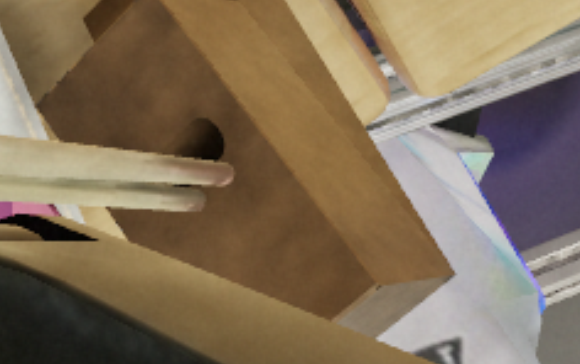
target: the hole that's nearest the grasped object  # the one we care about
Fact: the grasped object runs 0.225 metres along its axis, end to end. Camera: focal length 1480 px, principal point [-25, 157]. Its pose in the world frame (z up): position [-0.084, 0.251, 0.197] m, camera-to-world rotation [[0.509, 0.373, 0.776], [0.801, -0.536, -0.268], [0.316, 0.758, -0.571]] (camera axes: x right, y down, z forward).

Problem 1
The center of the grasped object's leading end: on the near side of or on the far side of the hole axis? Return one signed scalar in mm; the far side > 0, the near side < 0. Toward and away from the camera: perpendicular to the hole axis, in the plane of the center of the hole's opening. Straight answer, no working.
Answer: -8.5
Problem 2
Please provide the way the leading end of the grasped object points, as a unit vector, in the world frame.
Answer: [0.94, 0.26, -0.20]
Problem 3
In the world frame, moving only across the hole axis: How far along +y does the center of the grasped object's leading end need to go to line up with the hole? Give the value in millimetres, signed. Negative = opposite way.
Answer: -4.0
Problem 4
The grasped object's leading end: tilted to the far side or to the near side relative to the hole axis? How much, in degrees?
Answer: Near side, 1°
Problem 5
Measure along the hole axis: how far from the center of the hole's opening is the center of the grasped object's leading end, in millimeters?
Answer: 6.9 mm
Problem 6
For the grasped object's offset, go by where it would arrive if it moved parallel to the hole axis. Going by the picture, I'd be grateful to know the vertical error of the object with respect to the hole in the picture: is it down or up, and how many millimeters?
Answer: Down, 5.3 mm
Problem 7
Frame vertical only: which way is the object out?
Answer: Toward the bottom
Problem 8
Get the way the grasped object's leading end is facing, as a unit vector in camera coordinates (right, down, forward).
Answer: [0.63, 0.06, 0.77]
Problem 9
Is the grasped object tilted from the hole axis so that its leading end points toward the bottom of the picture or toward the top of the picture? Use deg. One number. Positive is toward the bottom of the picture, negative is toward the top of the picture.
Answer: 3
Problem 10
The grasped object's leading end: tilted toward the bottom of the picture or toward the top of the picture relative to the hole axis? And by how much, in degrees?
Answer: Down, 3°
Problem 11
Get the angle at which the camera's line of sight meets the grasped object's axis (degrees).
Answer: 30°
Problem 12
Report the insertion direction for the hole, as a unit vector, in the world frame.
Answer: [0.93, 0.27, -0.25]
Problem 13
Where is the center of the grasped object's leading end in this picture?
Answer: [212, 187]
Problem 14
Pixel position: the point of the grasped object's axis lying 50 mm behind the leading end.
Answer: [31, 170]
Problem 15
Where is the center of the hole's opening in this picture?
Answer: [188, 156]
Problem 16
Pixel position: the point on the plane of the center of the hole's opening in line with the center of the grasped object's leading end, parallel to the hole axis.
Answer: [232, 187]
